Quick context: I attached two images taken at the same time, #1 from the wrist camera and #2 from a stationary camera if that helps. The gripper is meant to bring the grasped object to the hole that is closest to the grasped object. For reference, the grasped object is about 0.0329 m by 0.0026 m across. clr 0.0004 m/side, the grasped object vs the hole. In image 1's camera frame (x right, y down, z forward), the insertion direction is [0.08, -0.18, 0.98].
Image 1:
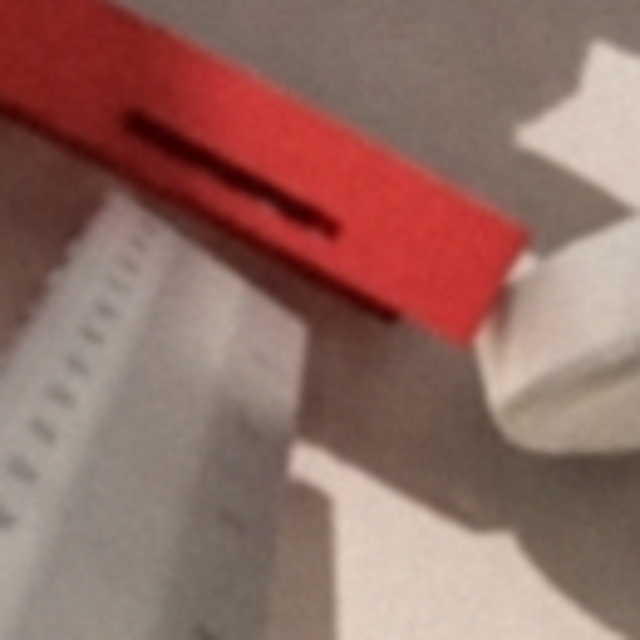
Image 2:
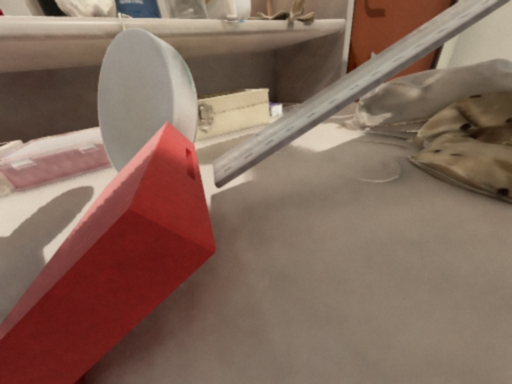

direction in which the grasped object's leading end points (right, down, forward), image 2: [-0.84, 0.54, 0.02]
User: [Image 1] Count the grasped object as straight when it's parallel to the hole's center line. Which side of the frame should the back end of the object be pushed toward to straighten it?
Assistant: Right
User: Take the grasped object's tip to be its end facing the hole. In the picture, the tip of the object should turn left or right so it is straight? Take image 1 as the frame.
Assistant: left
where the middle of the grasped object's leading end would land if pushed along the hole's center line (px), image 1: (205, 261)
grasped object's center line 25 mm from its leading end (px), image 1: (188, 314)
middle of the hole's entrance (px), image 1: (231, 175)
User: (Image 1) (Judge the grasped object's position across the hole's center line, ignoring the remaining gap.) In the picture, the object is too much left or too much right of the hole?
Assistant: Too much left
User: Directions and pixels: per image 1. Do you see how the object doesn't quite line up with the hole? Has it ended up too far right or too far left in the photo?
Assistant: It's ended up too far left.
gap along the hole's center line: 2.1 mm
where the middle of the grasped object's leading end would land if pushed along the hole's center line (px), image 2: (210, 176)
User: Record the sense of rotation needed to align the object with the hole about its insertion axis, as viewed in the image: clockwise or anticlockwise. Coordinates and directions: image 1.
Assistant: anticlockwise
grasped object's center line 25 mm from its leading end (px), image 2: (260, 143)
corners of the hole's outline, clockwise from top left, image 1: (127, 105), (345, 223), (333, 245), (116, 127)
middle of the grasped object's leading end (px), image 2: (214, 173)
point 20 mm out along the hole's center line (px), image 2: (224, 126)
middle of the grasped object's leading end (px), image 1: (206, 263)
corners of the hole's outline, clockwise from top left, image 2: (185, 147), (191, 152), (195, 181), (187, 175)
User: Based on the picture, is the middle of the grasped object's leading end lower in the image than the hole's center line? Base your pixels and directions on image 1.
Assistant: yes
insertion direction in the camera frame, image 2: [-0.72, 0.68, 0.10]
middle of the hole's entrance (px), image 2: (189, 161)
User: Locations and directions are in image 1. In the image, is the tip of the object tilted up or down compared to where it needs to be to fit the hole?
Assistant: up
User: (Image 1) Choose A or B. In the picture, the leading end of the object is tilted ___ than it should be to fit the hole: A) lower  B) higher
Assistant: B
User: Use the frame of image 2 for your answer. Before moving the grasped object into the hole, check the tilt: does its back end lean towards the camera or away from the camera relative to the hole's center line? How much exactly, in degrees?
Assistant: 1° away
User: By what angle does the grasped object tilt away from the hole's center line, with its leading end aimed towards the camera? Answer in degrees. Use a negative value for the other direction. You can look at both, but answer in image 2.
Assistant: 1
